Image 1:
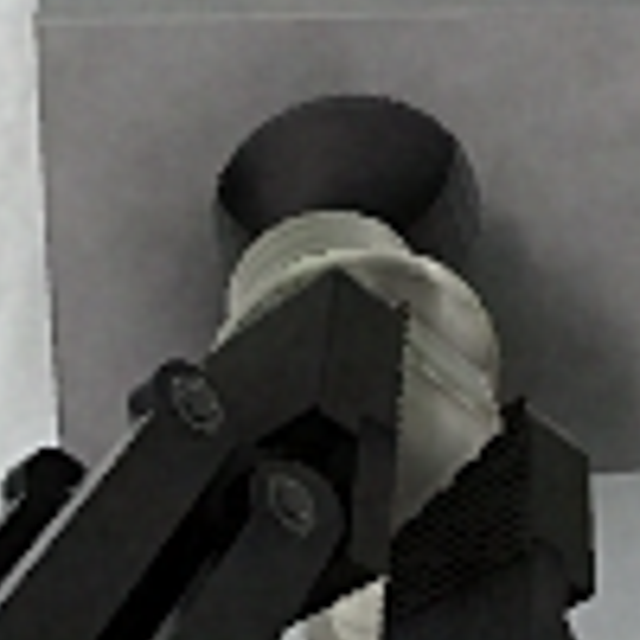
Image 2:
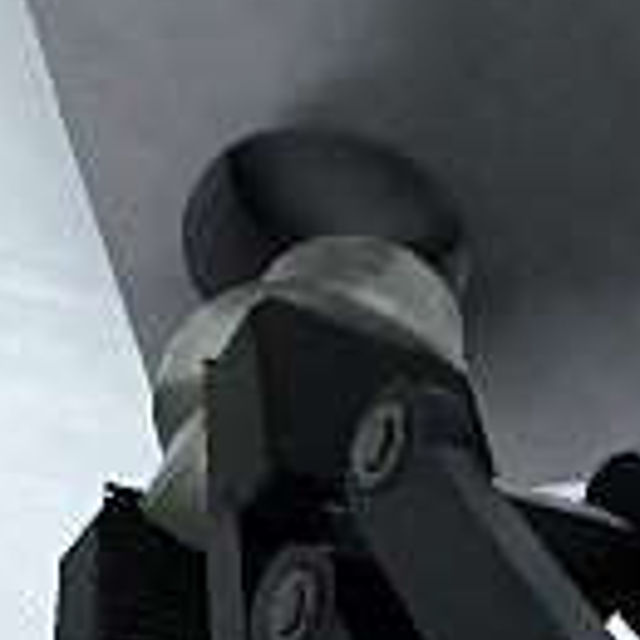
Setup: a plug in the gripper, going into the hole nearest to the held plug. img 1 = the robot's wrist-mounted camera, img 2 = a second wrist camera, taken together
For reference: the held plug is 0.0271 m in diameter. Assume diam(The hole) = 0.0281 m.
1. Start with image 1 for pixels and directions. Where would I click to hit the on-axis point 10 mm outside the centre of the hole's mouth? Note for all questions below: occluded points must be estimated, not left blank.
(357, 264)
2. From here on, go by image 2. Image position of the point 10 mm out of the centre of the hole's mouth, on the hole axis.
(298, 313)
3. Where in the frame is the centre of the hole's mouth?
(321, 255)
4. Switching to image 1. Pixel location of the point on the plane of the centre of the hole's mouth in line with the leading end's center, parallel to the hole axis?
(316, 257)
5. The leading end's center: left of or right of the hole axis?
Left
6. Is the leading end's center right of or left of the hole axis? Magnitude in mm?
4.0 mm left
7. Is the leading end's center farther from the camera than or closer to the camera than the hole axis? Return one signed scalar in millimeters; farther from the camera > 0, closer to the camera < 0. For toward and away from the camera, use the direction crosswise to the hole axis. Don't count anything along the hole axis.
3.8
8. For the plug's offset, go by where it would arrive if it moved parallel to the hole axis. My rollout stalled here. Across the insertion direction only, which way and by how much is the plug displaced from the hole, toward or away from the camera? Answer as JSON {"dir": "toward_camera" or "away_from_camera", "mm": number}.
{"dir": "away_from_camera", "mm": 3.8}
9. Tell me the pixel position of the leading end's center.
(322, 292)
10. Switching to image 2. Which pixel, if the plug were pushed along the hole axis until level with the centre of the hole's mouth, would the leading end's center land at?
(373, 279)
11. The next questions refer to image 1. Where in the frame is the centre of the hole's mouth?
(347, 218)
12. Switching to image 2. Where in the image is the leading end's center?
(359, 324)
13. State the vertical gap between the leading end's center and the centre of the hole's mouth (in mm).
7.5
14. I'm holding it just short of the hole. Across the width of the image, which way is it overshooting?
To the right.
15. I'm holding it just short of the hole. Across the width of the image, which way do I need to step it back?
To the left.
